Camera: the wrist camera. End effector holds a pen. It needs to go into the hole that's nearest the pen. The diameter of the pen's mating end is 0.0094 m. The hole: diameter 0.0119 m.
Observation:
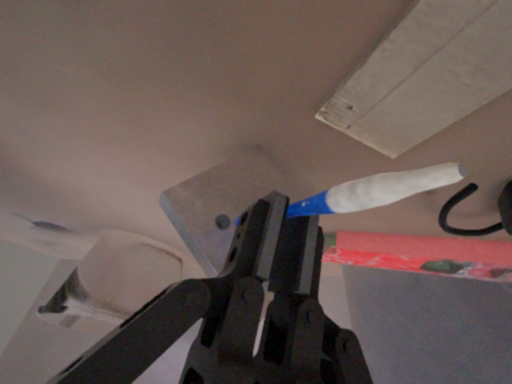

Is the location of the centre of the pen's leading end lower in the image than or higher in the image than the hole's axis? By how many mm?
Lower, 1.4 mm
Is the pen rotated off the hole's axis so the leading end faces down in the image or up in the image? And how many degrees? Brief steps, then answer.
Leading end at (234, 224)
50 mm back along its center line: (262, 217)
If it were straight, that would be at (267, 202)
The difference has a component of 15.8 px down in the image
At about 1.67 px/mm, that's 15.8 / 1.67 = 9.5 mm
Its back end leans asin(9.5 / 50) = 11° that way, so its leading end points up in the image
So: Up, 11°
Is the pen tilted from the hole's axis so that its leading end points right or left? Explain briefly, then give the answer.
Leading end at (234, 224)
50 mm back along its center line: (262, 217)
If it were straight, that would be at (267, 202)
The difference has a component of 4.5 px left
At about 1.58 px/mm, that's 4.5 / 1.58 = 2.8 mm
Its back end leans asin(2.8 / 50) = 3° that way, so its leading end points right
So: Right
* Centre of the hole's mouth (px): (222, 221)
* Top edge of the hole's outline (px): (223, 214)
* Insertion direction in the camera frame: [-0.45, 0.35, 0.82]
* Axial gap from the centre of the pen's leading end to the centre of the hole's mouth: 3.2 mm
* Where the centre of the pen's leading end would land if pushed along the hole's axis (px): (233, 225)
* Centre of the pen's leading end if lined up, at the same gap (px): (224, 220)
